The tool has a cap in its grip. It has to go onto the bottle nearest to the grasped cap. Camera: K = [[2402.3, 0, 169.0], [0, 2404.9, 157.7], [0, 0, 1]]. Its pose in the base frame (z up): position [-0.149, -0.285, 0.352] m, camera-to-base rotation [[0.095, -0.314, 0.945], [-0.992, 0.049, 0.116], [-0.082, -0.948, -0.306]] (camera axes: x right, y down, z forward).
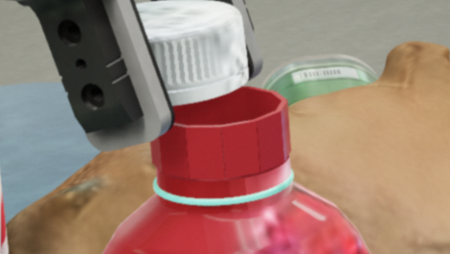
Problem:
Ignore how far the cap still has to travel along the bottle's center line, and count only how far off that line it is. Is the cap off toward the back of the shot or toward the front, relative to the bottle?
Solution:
Toward the back
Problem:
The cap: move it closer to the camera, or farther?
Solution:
Closer
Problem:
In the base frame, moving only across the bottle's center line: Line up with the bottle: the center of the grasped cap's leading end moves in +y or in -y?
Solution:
-y
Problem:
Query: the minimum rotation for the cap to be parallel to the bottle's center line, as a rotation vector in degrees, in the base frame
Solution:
[1, 0, 0]
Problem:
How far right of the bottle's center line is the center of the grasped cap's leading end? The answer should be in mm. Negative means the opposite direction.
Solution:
-11.7
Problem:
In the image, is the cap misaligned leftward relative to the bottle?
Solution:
Yes
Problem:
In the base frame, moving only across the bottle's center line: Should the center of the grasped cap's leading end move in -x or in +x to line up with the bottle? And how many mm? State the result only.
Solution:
-x, 2.8 mm
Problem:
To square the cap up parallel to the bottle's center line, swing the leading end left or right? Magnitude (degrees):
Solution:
left, 1 deg
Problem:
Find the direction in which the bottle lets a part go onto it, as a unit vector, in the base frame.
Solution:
[0.00, 0.00, -1.00]
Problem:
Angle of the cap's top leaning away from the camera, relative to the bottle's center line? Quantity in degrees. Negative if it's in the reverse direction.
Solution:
+1
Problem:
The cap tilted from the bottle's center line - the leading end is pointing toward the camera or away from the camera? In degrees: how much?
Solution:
toward, 1 deg
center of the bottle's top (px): (217, 106)
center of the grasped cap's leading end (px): (168, 83)
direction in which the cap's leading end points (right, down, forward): [0.10, 0.95, 0.30]
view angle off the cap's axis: 74 deg
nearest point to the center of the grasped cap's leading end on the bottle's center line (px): (216, 84)
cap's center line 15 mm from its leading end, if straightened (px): (163, 24)
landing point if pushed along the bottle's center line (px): (169, 105)
